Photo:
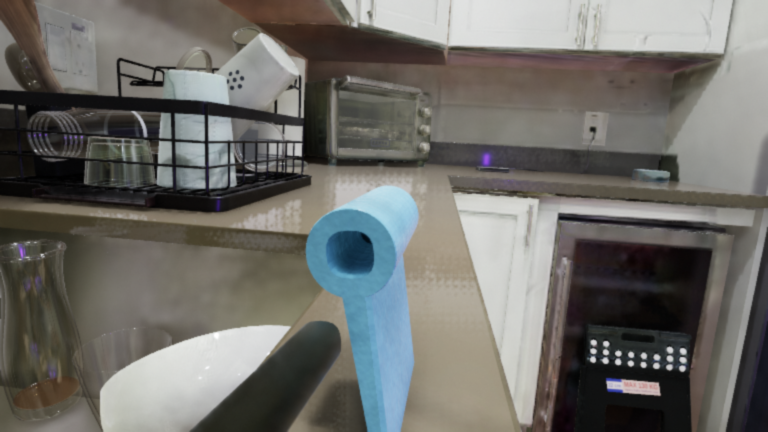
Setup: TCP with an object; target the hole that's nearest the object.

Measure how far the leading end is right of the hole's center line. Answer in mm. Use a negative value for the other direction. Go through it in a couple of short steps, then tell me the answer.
Leading end at (322, 339), hole at (349, 254)
Gap along the axis ≈ 26.2 mm
Pushed straight in, it lands at (354, 293)
Its miss has a component of 4.5 px right
Scale that way ≈ 3.98 px/mm
Offset = 4.5 / 3.98 = 1.1 mm
=> 1.1
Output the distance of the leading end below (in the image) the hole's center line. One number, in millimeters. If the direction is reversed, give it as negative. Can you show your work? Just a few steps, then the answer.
Leading end at (322, 339), hole at (349, 254)
Gap along the axis ≈ 26.2 mm
Pushed straight in, it lands at (354, 293)
Its miss has a component of 38.0 px down in the image
Scale that way ≈ 3.94 px/mm
Offset = 38.0 / 3.94 = 9.6 mm
=> 9.6
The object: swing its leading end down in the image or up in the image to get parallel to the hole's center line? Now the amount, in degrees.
Up, 6°
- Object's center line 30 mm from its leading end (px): (250, 422)
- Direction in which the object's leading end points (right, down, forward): [0.15, -0.05, 0.99]
